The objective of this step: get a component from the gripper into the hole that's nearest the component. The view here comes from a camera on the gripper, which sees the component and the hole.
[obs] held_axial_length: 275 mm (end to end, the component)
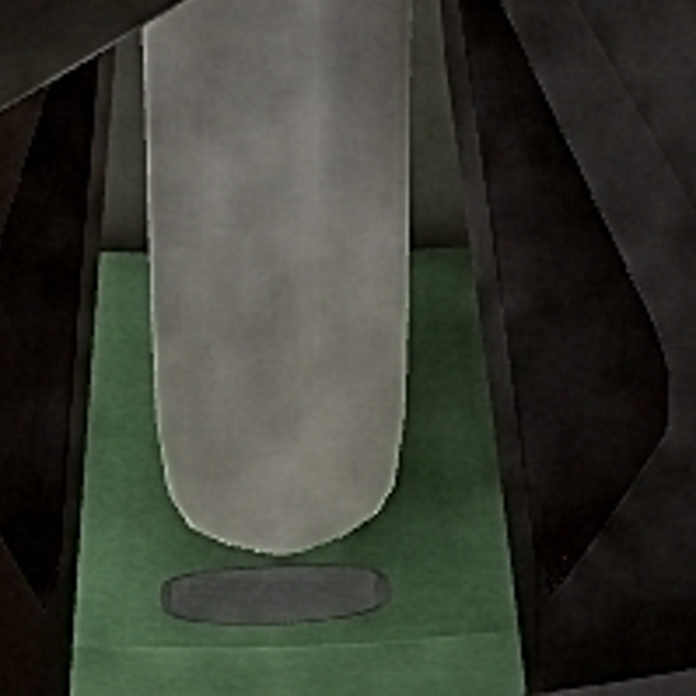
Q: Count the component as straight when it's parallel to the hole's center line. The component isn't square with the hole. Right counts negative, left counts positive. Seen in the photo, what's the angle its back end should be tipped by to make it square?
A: -3°
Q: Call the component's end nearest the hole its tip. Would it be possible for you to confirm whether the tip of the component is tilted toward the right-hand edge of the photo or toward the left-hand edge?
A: It is tilted toward the right-hand edge.
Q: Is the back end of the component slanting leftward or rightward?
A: It slants leftward.
